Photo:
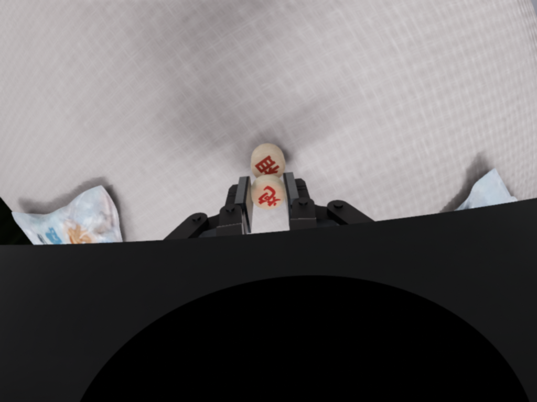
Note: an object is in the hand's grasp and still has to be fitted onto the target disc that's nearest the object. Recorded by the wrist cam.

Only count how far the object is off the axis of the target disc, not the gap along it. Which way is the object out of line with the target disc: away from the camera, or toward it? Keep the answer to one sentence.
It is out of line away from the camera.
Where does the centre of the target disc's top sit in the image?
(267, 168)
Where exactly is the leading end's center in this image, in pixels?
(268, 188)
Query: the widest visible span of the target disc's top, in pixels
33 px
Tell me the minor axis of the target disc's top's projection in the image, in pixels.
30 px
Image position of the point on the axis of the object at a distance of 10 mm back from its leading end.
(268, 195)
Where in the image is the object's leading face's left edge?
(251, 187)
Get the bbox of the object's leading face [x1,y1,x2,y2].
[251, 173, 284, 202]
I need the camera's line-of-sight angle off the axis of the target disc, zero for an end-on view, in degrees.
24.9°
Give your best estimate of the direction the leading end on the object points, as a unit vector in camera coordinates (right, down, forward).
[-0.02, -0.53, 0.85]
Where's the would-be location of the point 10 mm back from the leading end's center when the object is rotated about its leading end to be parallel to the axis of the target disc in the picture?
(267, 195)
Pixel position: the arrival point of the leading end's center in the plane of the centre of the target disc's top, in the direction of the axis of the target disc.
(268, 186)
